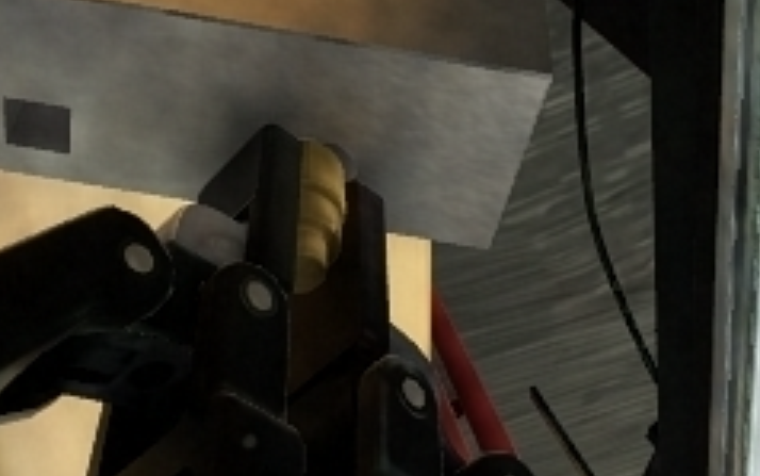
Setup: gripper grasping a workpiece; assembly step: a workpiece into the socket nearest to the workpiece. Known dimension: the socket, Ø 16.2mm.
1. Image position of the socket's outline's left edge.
(263, 164)
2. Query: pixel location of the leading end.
(298, 174)
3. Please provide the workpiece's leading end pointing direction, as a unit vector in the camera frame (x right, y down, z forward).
[-0.05, -0.48, 0.88]
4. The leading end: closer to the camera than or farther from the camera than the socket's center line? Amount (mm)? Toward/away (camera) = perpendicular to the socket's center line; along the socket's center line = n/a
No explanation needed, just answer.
Closer, 0.7 mm
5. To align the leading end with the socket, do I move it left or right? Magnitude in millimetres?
Right, 1.9 mm
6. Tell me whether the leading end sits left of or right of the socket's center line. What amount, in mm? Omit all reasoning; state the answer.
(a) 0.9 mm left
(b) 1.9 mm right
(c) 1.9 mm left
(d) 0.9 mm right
c
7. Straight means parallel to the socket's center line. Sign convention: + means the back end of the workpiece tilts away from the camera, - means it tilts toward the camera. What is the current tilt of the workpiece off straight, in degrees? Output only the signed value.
-9
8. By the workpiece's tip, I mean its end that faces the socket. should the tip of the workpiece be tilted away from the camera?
no
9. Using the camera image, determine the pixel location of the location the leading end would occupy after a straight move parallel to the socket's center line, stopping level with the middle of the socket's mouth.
(299, 166)
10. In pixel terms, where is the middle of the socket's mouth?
(310, 171)
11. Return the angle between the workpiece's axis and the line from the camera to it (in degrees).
38°
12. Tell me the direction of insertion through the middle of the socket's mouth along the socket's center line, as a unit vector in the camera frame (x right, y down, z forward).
[0.07, -0.60, 0.79]
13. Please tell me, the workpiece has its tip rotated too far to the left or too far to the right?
Too far to the left.
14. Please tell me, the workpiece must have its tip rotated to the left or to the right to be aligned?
To the right.
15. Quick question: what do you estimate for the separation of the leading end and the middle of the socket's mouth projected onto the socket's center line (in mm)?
1.9 mm
